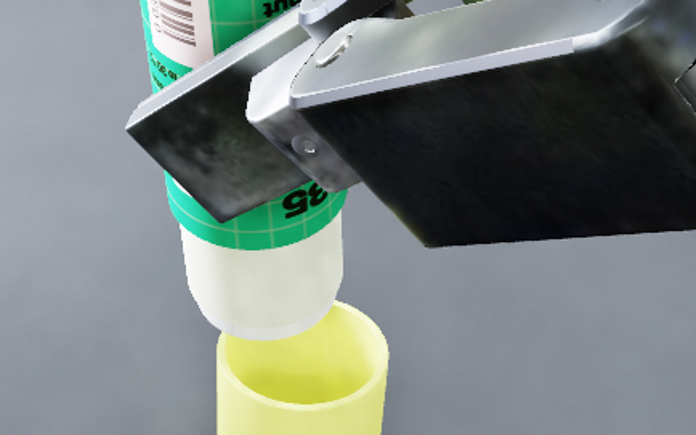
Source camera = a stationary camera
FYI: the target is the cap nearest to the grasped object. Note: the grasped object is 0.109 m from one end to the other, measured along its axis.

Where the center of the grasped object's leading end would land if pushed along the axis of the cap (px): (266, 329)
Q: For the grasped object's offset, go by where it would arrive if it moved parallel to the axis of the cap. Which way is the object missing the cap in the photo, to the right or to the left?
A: It's missing it to the left.
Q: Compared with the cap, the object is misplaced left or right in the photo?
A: Left
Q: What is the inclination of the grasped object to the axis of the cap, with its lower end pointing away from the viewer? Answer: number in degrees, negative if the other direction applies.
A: 6
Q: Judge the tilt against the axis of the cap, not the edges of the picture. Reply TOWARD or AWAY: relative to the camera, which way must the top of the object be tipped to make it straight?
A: AWAY
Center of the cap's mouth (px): (302, 350)
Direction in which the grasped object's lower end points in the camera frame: [0.04, 0.68, 0.73]
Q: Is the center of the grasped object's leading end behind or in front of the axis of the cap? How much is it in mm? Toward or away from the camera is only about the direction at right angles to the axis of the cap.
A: 5.1 mm behind
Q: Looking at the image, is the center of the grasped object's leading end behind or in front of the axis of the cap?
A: Behind
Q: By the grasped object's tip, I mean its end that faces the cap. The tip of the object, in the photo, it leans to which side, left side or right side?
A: right
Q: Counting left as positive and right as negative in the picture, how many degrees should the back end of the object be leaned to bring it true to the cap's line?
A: -4°
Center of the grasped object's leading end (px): (267, 291)
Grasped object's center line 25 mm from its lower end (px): (257, 185)
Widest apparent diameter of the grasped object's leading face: 141 px
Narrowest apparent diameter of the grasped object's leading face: 100 px
